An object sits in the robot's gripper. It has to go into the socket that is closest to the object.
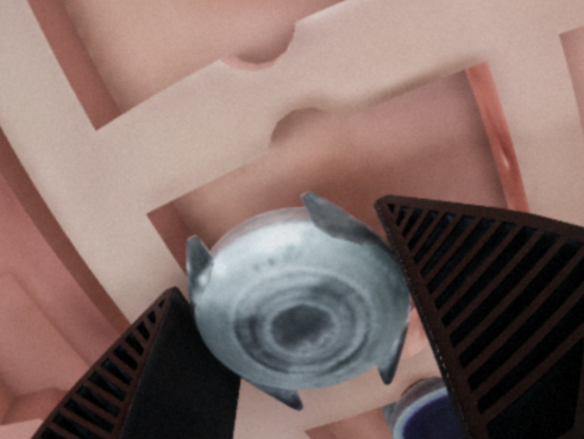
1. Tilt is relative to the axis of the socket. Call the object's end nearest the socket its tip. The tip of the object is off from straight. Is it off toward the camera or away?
toward
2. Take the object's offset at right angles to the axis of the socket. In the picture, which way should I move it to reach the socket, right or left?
right
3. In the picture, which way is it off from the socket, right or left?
left
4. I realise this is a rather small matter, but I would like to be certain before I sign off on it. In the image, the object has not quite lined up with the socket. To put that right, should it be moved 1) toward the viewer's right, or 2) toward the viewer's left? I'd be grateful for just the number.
1
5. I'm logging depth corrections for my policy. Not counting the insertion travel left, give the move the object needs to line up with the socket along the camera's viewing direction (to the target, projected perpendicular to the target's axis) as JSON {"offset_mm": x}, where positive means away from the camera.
{"offset_mm": -1.0}
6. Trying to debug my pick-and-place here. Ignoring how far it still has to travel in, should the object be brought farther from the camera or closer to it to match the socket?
Closer
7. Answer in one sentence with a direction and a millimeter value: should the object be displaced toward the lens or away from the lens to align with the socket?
It should be displaced 1.0 mm toward the lens.
